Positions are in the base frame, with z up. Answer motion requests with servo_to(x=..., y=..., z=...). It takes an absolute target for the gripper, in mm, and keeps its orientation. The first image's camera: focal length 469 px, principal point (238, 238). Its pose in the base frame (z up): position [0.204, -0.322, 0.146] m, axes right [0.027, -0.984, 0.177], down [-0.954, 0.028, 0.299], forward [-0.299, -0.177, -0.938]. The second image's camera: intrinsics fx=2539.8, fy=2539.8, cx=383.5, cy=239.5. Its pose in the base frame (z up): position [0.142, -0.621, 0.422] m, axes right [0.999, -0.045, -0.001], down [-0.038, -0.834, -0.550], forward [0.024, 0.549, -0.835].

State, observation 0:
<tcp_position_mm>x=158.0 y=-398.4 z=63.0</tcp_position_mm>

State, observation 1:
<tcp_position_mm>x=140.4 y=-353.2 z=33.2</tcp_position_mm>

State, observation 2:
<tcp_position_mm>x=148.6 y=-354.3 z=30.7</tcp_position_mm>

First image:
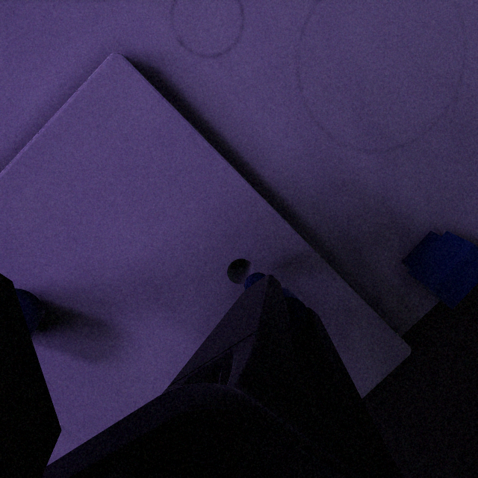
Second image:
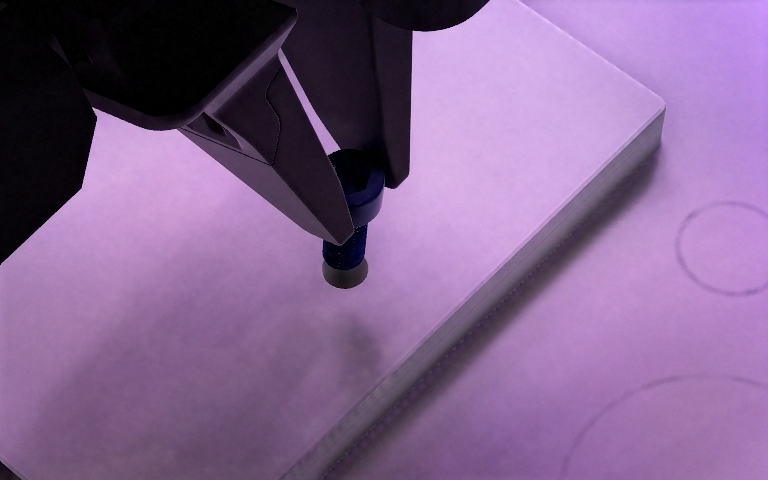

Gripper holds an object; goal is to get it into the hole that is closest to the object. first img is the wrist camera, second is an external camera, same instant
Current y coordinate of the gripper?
-354.3 mm
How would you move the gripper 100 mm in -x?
servo_to(x=48.6, y=-354.3, z=30.7)
